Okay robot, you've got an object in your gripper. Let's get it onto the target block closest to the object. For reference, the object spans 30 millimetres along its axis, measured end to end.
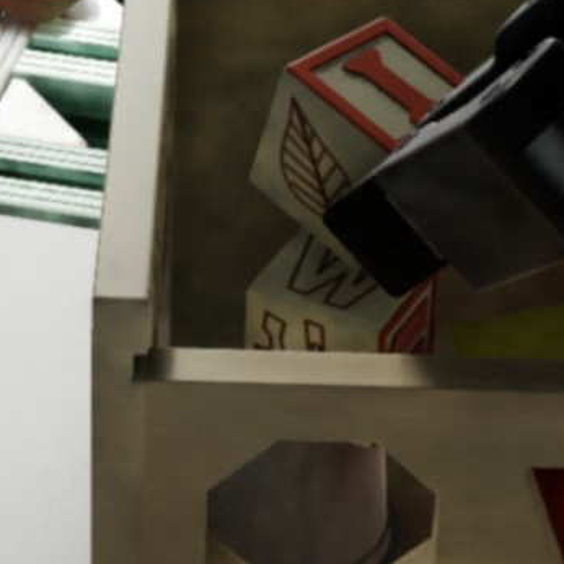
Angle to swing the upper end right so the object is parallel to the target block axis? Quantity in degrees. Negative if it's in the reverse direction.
-12
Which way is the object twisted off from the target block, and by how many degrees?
Clockwise, 16°
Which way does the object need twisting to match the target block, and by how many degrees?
Counterclockwise, 16°
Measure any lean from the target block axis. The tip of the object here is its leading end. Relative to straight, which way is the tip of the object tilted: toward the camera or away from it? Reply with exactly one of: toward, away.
away
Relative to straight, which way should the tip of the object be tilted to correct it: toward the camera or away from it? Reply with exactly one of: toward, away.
toward
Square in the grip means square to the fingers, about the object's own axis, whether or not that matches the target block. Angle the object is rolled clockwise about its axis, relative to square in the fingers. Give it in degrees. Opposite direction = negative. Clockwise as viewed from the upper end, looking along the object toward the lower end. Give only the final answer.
12
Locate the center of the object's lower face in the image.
(350, 197)
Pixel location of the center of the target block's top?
(345, 270)
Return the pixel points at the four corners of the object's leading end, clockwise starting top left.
(245, 180), (346, 126), (454, 214), (355, 273)
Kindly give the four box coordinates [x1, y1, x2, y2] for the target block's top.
[243, 211, 444, 333]
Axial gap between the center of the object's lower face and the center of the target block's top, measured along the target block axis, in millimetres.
18 mm
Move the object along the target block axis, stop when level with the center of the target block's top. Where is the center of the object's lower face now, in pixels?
(346, 271)
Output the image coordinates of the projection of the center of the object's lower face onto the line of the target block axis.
(349, 197)
